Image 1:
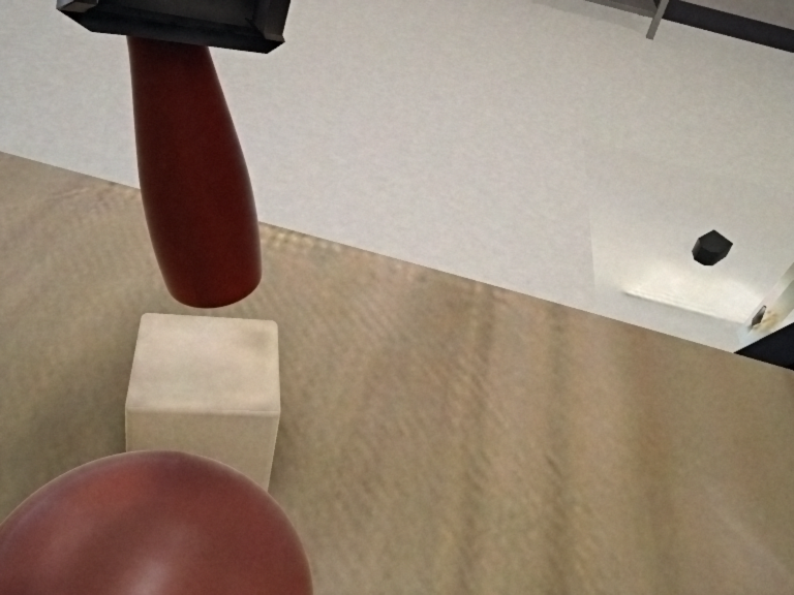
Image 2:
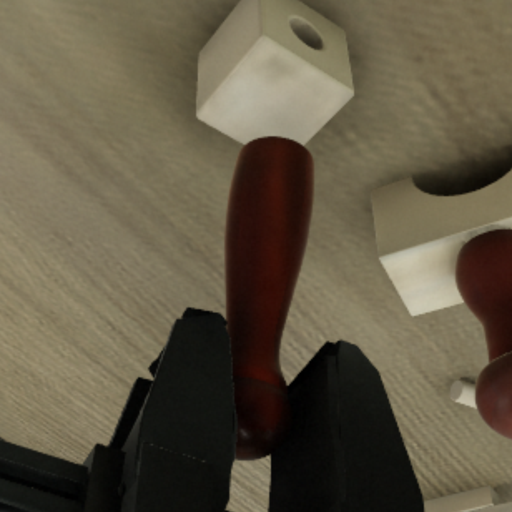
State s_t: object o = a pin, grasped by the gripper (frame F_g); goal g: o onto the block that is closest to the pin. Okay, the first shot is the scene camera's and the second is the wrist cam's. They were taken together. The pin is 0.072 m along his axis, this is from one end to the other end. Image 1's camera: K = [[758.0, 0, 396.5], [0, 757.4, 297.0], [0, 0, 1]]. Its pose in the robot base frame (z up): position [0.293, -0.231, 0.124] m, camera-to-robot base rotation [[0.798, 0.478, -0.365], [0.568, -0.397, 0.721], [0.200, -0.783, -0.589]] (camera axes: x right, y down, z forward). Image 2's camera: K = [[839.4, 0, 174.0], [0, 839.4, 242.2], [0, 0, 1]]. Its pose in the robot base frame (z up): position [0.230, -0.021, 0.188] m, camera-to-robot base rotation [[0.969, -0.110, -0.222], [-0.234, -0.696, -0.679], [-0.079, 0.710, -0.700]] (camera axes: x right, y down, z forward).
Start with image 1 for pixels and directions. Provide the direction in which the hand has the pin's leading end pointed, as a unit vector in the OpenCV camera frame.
[0.00, 0.76, 0.65]

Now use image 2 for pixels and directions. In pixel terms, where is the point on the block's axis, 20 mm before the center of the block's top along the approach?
(273, 158)

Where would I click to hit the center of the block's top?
(273, 107)

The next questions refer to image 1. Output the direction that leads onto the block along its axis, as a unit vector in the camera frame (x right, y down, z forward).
[-0.20, 0.78, 0.59]

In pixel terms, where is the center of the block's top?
(208, 357)

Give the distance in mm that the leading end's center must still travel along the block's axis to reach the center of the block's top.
20 mm

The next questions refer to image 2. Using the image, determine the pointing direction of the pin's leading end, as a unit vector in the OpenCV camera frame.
[0.16, -0.82, 0.54]

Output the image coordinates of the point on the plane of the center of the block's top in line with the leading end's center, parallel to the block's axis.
(275, 107)

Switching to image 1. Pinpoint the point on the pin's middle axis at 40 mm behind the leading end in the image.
(174, 80)

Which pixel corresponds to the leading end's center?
(215, 279)

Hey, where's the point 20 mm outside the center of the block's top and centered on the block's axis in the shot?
(213, 280)

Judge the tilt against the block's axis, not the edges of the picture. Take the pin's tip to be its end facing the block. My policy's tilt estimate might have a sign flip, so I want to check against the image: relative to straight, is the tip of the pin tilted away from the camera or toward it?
The tip is tilted away from the camera.

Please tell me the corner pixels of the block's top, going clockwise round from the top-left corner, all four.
(141, 309), (278, 317), (281, 410), (124, 405)

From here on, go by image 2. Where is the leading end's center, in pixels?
(275, 160)

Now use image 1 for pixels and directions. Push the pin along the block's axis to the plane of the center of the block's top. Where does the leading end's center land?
(209, 359)

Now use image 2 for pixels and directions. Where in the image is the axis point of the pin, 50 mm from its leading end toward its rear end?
(251, 351)

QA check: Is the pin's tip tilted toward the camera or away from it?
The tip is tilted 11° toward the camera.

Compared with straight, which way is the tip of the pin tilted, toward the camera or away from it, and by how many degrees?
Toward the camera, 11°
